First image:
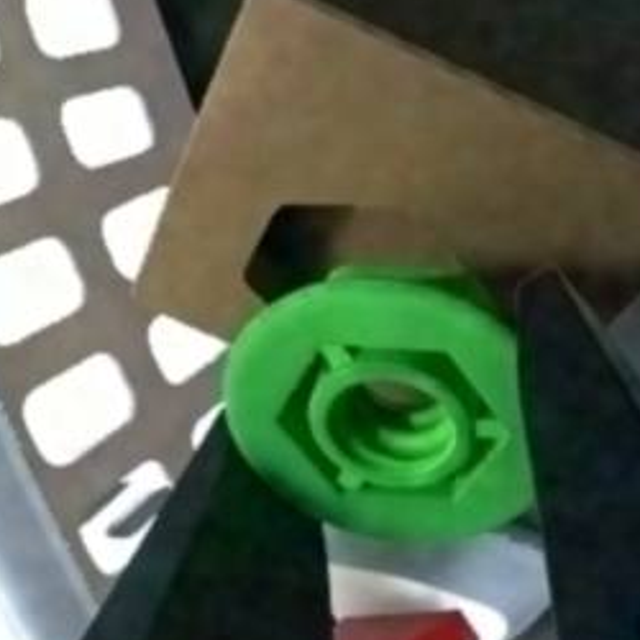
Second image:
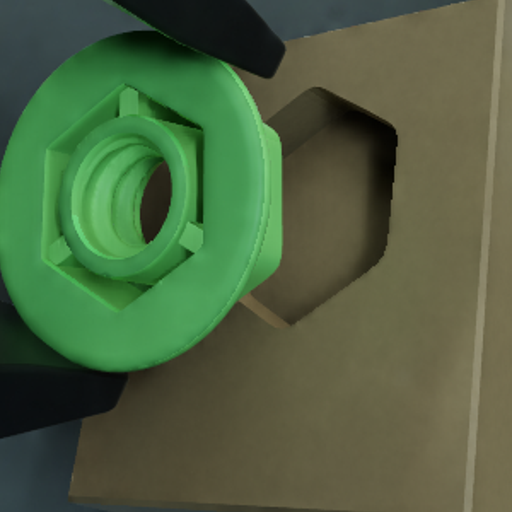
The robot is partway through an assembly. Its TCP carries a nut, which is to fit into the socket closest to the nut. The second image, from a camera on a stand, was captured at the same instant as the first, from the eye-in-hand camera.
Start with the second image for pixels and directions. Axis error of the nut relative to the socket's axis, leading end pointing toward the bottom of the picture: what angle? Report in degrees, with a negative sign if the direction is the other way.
-7.8

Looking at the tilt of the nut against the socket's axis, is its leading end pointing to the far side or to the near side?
Far side

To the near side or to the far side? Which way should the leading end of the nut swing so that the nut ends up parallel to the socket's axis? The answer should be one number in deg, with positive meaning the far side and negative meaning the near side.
-12.6

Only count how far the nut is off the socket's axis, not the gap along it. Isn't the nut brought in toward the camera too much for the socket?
No

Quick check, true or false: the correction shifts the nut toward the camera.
True
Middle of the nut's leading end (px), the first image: (409, 358)
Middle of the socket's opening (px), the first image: (358, 285)
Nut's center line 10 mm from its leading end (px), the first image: (393, 417)
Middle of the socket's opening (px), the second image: (298, 202)
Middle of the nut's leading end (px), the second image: (188, 208)
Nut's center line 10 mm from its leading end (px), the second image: (132, 197)
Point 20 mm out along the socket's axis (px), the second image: (178, 140)
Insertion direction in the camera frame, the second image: [0.61, 0.41, 0.68]
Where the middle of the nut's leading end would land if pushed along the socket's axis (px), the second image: (249, 237)
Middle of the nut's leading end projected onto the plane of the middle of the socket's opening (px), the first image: (421, 290)

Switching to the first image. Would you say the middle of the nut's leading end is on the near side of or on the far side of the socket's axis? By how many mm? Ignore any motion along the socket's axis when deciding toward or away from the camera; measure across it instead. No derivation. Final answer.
1.4 mm to the near side

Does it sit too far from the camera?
No.
